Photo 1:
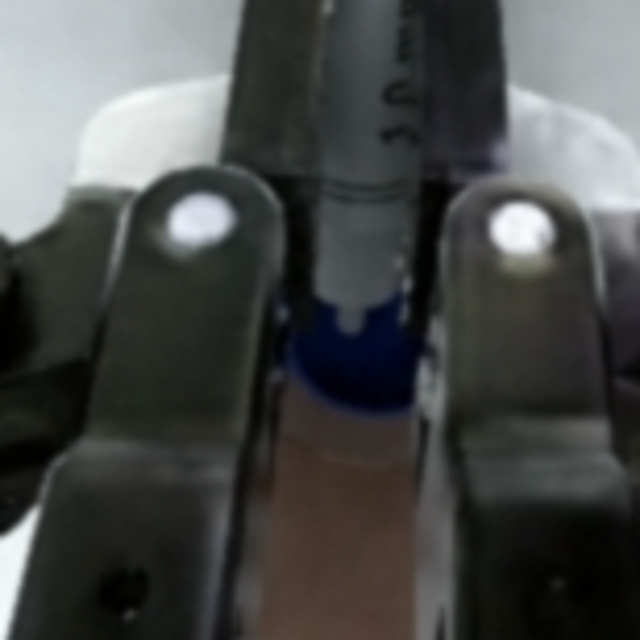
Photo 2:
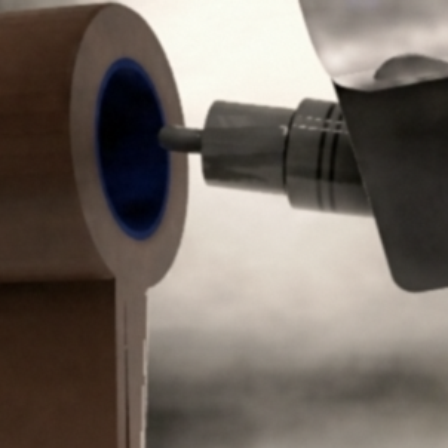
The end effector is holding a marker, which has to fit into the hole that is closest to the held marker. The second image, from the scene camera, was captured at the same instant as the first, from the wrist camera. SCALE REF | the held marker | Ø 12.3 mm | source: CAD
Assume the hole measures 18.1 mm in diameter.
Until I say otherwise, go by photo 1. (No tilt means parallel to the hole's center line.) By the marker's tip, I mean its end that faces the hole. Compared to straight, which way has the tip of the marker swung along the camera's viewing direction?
Toward the camera
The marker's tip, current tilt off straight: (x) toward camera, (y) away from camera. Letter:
x
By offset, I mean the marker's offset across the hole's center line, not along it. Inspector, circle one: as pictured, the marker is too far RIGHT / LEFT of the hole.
Left
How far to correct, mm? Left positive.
-3 mm
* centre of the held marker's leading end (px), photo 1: [350, 332]
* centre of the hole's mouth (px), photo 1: [377, 344]
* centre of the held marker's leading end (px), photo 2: [158, 136]
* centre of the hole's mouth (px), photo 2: [134, 150]
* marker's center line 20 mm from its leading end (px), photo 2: [328, 157]
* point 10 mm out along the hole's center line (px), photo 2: [217, 145]
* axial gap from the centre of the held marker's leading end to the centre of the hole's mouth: 2 mm
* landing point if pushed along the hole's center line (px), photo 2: [143, 137]
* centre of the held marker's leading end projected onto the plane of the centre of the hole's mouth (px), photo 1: [349, 343]
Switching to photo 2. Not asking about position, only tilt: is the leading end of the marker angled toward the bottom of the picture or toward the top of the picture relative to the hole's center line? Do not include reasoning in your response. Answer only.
up
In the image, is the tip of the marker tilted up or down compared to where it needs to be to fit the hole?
up
